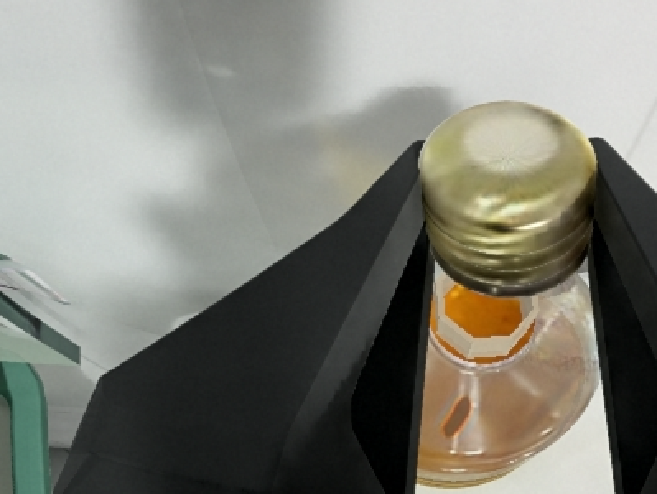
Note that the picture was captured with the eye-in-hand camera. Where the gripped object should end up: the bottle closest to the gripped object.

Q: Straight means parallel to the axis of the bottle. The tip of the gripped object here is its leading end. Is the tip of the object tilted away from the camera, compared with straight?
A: No
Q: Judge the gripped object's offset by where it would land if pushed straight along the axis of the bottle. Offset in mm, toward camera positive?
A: -1.7 mm
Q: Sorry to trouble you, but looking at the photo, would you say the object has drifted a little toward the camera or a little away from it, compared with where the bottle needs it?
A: away
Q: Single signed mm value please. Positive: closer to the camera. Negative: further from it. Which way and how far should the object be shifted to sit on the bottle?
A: 1.7
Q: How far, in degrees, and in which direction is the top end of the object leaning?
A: 10° to the left
